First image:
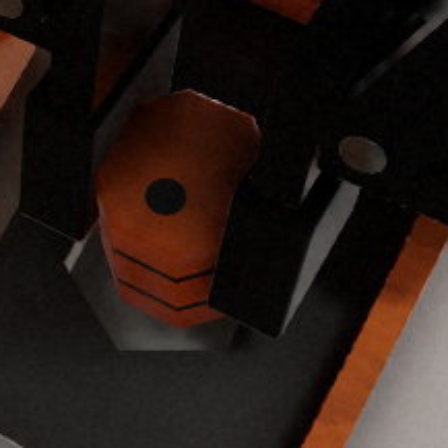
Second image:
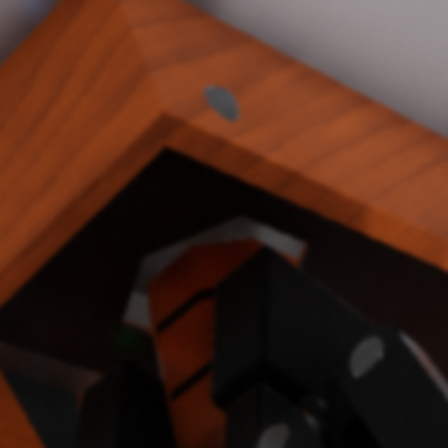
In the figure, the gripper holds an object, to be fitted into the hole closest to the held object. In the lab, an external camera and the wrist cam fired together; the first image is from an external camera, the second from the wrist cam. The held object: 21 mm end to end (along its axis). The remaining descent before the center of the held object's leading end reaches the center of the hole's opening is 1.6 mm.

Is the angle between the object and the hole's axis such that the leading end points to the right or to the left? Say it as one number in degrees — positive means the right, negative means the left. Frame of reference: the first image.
0
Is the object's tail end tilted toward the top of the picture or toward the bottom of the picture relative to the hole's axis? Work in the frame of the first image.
up
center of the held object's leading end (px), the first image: (184, 253)
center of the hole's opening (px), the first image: (166, 260)
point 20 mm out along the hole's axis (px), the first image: (164, 208)
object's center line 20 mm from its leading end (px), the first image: (181, 173)
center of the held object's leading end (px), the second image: (221, 286)
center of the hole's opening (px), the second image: (215, 285)
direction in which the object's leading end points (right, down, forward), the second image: [-0.18, -0.75, 0.64]
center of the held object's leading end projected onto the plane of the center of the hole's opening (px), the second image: (216, 274)
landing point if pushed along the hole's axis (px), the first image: (184, 256)
